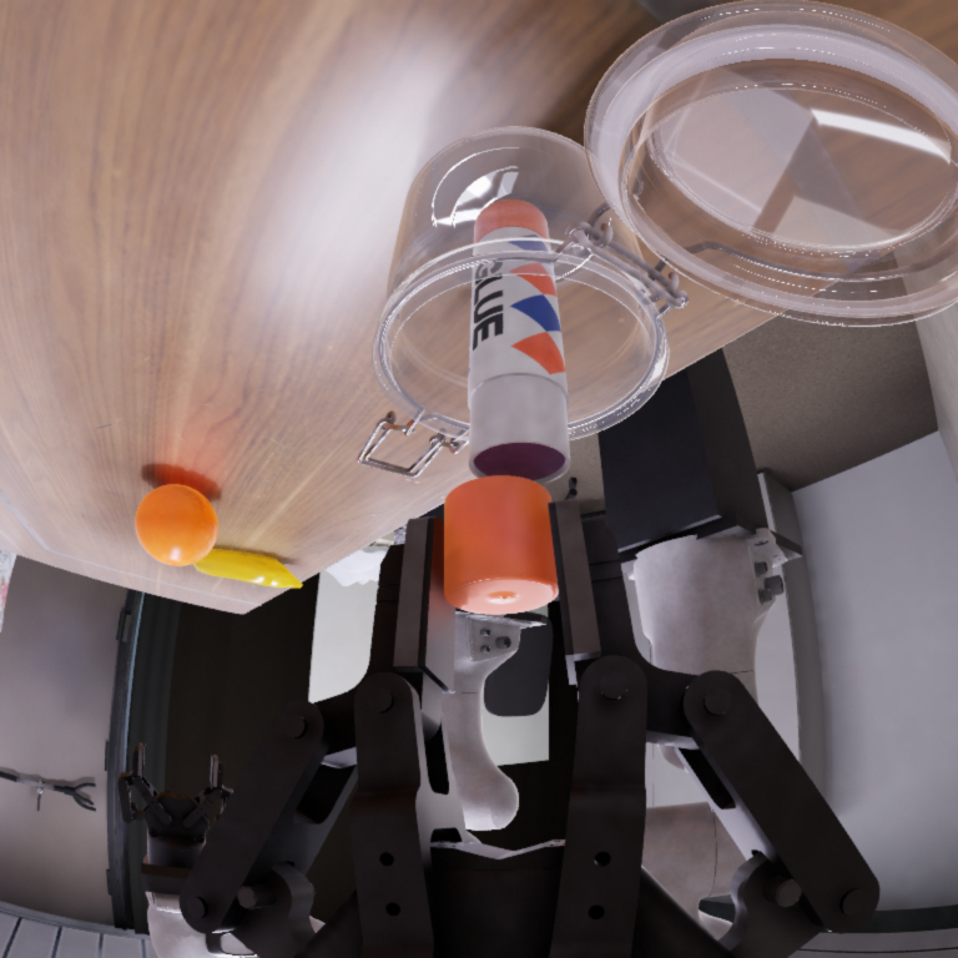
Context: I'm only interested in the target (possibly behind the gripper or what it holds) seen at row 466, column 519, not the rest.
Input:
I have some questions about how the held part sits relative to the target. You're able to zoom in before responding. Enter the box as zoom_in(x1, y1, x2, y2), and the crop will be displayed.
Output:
zoom_in(350, 390, 640, 680)
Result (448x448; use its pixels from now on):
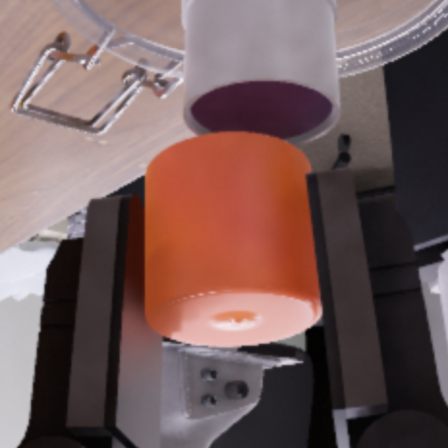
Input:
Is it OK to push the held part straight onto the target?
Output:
Not yet. Tilt the held part's rear end 3 degrees to the left and 8 degrees away from the viewer, pivoting on its leading end. Move the held part 5 mm to the right and 8 mm toward the viewer. Then push it straight on.
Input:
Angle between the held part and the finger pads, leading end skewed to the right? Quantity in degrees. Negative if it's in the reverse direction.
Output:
0
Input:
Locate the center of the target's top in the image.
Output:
[261, 117]
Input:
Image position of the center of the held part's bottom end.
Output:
[228, 177]
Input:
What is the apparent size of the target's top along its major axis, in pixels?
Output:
158 px
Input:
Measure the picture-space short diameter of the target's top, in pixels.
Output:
72 px
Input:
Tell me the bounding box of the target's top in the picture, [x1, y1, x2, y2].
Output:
[182, 78, 340, 150]
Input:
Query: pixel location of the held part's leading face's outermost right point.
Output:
[311, 173]
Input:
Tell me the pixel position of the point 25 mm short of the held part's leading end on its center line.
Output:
[235, 322]
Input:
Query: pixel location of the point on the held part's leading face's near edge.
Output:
[225, 131]
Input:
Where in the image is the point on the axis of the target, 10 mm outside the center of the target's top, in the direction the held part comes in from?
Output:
[262, 175]
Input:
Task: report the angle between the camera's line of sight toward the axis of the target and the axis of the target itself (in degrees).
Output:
63 degrees
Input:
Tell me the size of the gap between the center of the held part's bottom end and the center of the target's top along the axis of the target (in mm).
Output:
7 mm
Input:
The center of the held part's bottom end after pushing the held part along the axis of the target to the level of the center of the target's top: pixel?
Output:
[228, 138]
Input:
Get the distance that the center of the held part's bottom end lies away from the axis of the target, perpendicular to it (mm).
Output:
9 mm
